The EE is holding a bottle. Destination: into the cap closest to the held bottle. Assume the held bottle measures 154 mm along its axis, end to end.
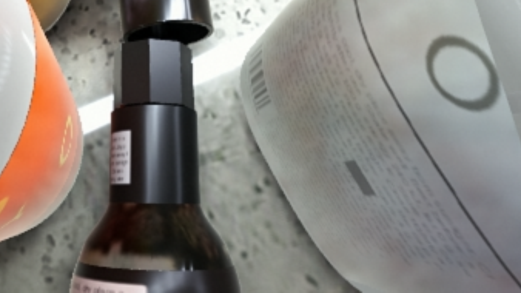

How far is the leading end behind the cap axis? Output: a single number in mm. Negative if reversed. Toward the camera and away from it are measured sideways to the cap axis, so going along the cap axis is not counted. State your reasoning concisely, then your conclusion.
Leading end at (152, 50), cap at (167, 35)
Gap along the axis ≈ 4.7 mm
Pushed straight in, it lands at (151, 38)
Its miss has a component of 1.2 px away from the viewer
Scale that way ≈ 0.78 px/mm
Offset = 1.2 / 0.78 = 1.5 mm
Final answer: 1.5

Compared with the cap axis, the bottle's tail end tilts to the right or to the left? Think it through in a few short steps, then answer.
Leading end at (152, 50)
50 mm back along its center line: (154, 197)
If it were straight, that would be at (167, 197)
The difference has a component of 12.6 px to the left
At about 3.05 px/mm, that's 12.6 / 3.05 = 4.1 mm
Its tail end leans asin(4.1 / 50) = 5° that way, so its leading end points to the right
Final answer: Left

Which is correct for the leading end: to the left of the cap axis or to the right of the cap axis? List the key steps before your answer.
Leading end at (152, 50), cap at (167, 35)
Gap along the axis ≈ 4.7 mm
Pushed straight in, it lands at (151, 38)
Its miss has a component of 16.9 px to the left
Scale that way ≈ 2.76 px/mm
Offset = 16.9 / 2.76 = 6.1 mm
Final answer: Left

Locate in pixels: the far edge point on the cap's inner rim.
(168, 46)

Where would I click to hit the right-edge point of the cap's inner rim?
(209, 31)

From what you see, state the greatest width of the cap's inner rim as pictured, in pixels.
82 px

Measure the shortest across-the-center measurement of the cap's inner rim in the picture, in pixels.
23 px

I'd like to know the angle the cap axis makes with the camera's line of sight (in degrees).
73°
